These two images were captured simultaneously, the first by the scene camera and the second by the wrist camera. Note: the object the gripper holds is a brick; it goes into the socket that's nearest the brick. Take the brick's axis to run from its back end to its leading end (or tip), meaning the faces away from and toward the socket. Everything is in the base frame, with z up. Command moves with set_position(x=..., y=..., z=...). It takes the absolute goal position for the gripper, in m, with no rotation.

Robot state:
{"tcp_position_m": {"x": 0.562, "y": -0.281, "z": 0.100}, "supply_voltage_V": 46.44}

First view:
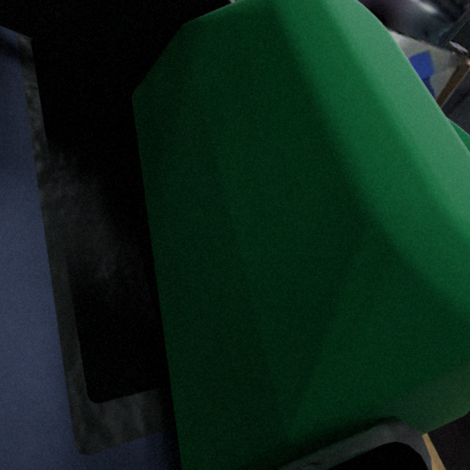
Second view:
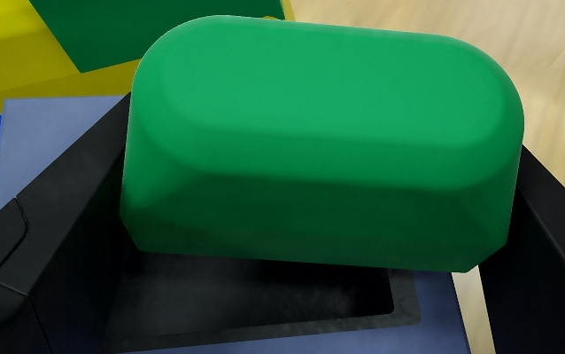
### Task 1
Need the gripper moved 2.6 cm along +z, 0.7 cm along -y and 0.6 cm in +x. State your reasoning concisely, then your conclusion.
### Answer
Now at {"x": 0.562, "y": -0.281, "z": 0.100}
Move by {"x": 0.006, "y": -0.007, "z": 0.026}
x: 0.562 + 0.006 = 0.568
y: -0.281 - 0.007 = -0.288
z: 0.100 + 0.026 = 0.126
Answer: set_position(x=0.568, y=-0.288, z=0.126)
